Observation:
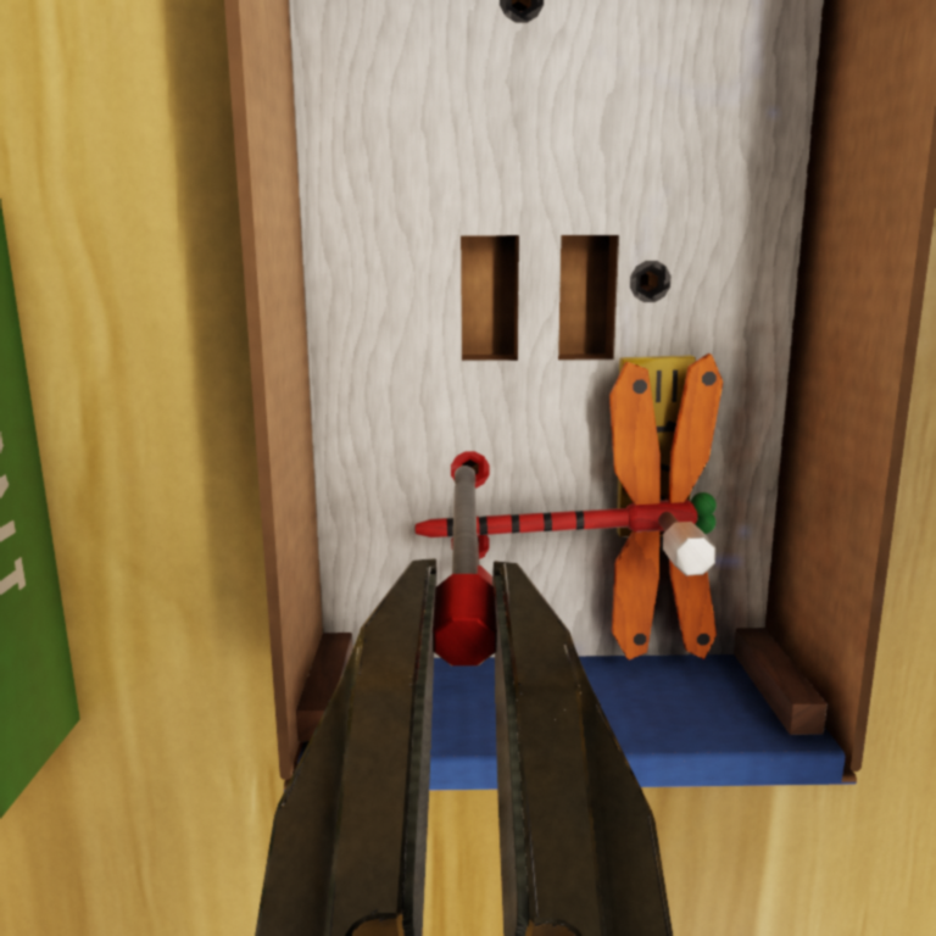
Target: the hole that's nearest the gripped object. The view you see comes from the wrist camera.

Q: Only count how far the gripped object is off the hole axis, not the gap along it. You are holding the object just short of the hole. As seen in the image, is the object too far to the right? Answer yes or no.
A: No
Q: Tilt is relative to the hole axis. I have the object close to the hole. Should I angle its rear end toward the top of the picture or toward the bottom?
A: Top
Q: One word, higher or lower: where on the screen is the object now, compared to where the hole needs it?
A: higher
